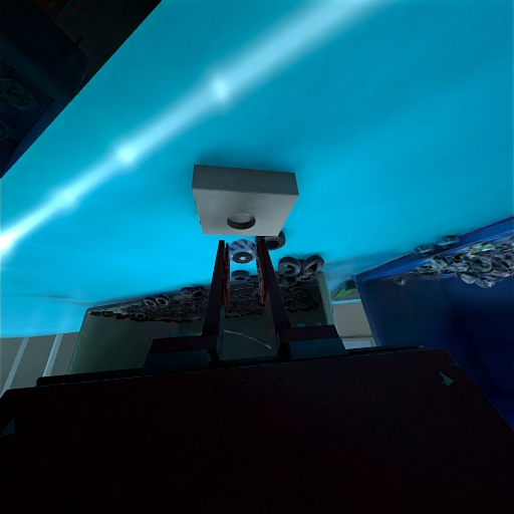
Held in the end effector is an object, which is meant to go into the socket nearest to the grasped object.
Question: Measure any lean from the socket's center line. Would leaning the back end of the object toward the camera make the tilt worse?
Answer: Yes

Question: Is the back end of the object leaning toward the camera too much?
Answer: Yes

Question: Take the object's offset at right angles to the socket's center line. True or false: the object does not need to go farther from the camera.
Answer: True

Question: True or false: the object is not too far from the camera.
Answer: False
